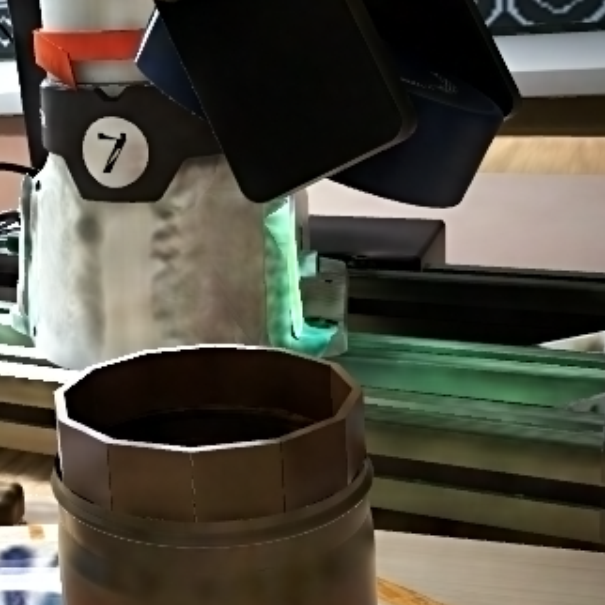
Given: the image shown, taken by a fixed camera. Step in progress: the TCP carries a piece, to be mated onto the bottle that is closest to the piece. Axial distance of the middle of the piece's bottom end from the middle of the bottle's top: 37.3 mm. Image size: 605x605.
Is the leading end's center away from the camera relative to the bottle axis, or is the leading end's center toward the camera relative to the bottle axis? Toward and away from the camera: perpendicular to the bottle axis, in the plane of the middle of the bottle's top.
Away
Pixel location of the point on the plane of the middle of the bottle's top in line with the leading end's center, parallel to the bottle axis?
(304, 369)
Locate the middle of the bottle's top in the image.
(204, 388)
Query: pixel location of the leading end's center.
(295, 122)
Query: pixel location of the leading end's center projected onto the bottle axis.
(191, 134)
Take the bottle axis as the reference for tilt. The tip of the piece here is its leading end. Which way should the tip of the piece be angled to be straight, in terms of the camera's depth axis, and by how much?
Toward the camera, 7.0°
